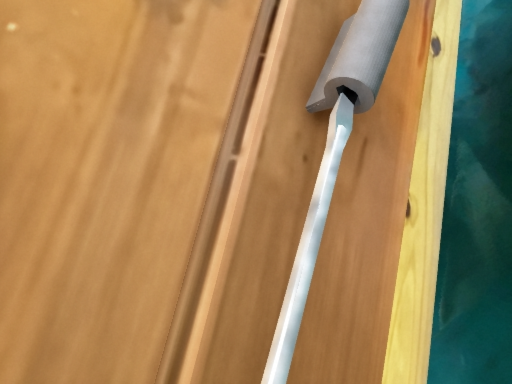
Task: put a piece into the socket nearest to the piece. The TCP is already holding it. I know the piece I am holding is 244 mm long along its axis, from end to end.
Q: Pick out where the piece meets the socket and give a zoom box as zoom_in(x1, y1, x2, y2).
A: zoom_in(290, 70, 390, 170)
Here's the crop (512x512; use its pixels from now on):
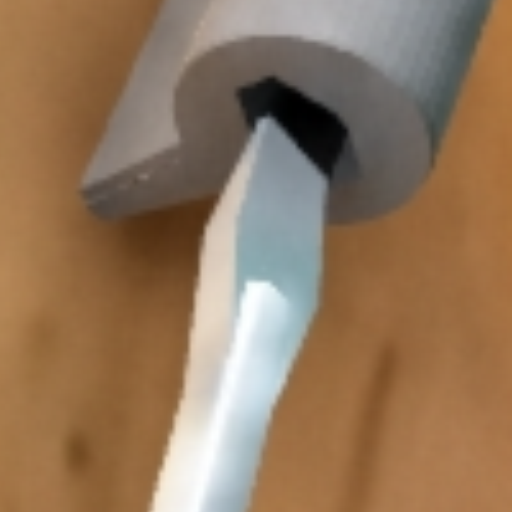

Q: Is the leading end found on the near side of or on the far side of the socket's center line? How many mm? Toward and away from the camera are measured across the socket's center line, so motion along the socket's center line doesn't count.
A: Near side, 1 mm

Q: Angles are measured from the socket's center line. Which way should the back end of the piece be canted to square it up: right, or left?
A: It should be canted left.

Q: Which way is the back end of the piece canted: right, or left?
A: It's canted right.

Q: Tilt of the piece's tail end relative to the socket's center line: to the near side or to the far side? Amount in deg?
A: Near side, 6 degrees
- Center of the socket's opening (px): (299, 134)
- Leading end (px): (292, 149)
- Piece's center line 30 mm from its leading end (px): (211, 462)
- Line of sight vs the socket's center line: 49 degrees
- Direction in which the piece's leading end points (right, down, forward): [0.29, -0.80, 0.53]
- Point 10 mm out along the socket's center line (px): (258, 235)
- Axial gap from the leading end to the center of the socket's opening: 2 mm
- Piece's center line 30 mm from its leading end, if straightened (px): (161, 474)
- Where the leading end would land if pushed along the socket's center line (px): (301, 128)
